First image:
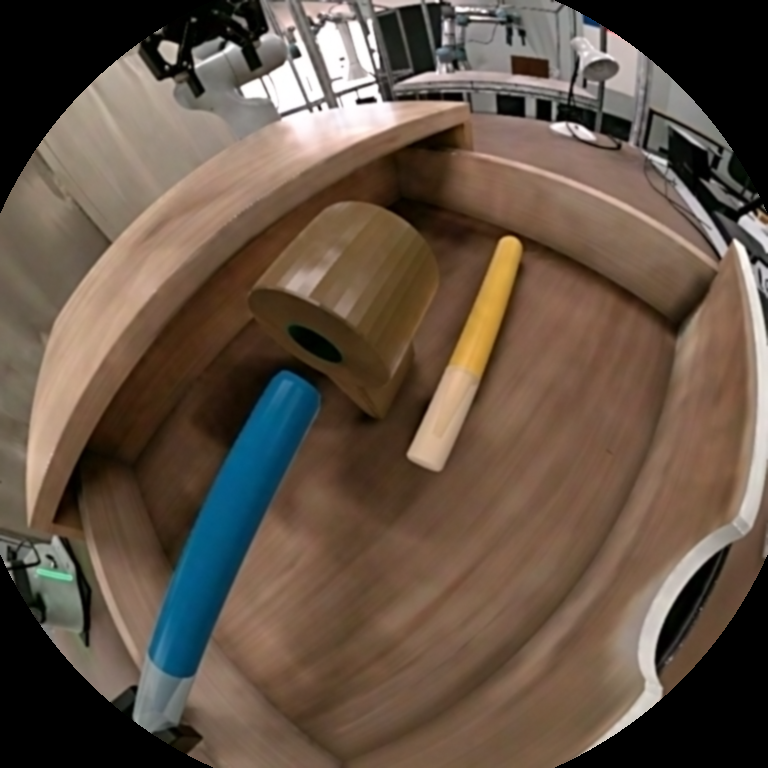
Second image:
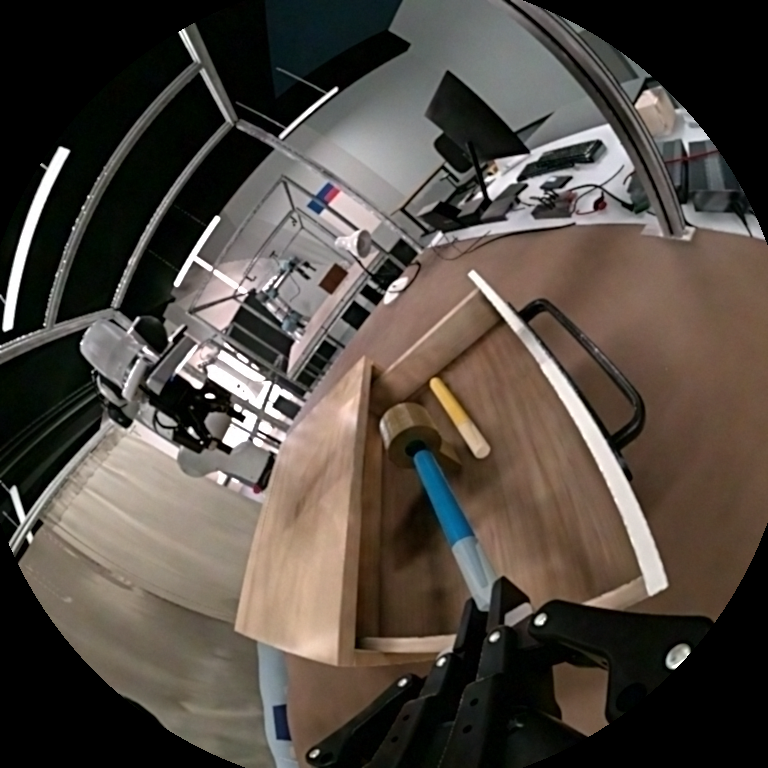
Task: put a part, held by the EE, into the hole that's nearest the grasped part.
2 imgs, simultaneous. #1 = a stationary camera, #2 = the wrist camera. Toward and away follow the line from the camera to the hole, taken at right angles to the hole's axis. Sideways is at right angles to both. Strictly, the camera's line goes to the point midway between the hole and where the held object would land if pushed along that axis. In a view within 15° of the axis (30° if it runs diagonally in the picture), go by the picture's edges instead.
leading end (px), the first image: (300, 383)
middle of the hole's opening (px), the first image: (314, 344)
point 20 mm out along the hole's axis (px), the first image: (276, 406)
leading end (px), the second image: (421, 456)
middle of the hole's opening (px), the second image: (415, 448)
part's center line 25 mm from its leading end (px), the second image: (431, 475)
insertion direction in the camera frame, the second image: [-0.17, -0.44, 0.88]
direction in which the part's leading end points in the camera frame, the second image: [-0.15, -0.33, 0.93]
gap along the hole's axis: 11.2 mm
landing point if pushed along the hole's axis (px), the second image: (418, 447)
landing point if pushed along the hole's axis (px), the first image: (321, 349)
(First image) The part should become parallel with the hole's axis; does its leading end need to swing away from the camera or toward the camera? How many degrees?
toward, 7 deg
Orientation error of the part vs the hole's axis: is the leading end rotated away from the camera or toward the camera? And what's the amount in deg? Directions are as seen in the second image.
away, 7 deg
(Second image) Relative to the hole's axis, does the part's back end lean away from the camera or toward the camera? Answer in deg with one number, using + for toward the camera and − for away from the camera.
7
